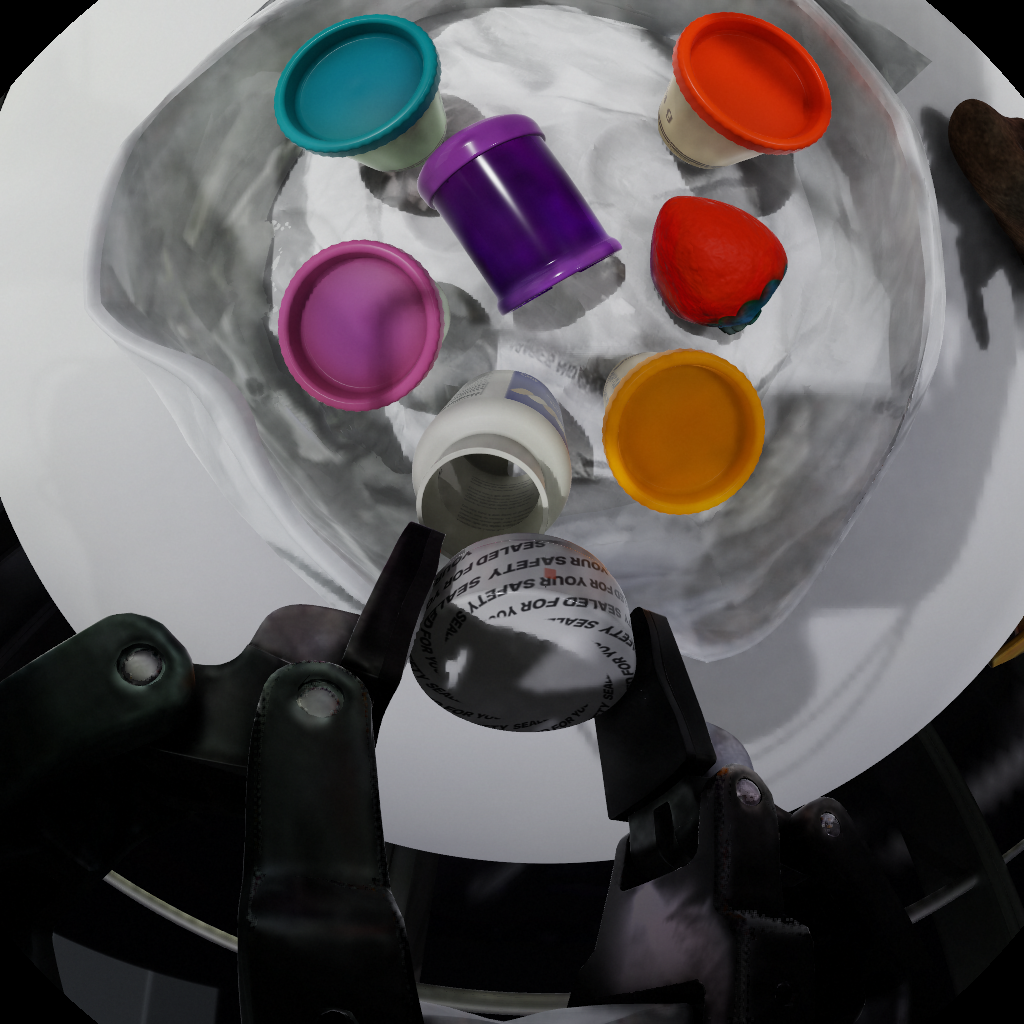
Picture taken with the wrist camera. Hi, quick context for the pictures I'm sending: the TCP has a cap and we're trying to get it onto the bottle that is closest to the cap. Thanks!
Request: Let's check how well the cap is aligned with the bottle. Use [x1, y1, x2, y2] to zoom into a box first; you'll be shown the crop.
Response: [330, 450, 760, 880]
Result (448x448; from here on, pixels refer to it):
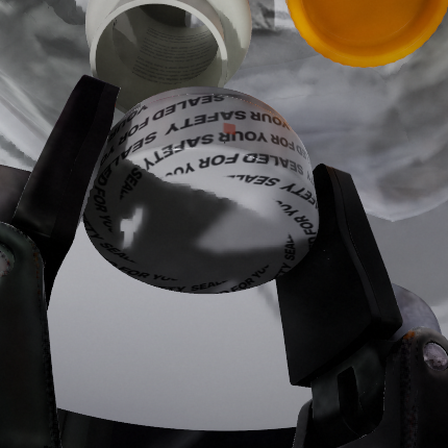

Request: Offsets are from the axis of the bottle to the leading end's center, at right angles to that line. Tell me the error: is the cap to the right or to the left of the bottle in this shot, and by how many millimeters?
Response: To the right, 12 millimeters

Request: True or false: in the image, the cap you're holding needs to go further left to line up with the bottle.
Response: True

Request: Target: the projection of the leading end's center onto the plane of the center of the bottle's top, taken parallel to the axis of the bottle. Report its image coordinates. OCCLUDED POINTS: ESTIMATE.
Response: (207, 95)

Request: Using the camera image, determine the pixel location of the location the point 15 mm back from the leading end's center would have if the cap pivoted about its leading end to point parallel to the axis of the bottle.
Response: (201, 219)

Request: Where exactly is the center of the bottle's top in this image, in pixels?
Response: (157, 65)

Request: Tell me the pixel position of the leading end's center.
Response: (203, 164)

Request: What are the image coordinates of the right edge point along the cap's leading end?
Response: (297, 175)

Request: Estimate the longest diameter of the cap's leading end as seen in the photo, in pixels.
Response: 191 px

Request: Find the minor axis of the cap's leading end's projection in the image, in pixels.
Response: 140 px

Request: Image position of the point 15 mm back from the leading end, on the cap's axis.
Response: (200, 224)

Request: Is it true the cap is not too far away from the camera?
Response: No

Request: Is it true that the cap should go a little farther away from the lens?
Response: No

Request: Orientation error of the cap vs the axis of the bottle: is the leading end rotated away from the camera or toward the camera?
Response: toward

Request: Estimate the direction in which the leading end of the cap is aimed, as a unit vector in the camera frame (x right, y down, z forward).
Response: [0.06, -0.52, 0.85]

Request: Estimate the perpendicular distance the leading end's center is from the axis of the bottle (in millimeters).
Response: 14 mm
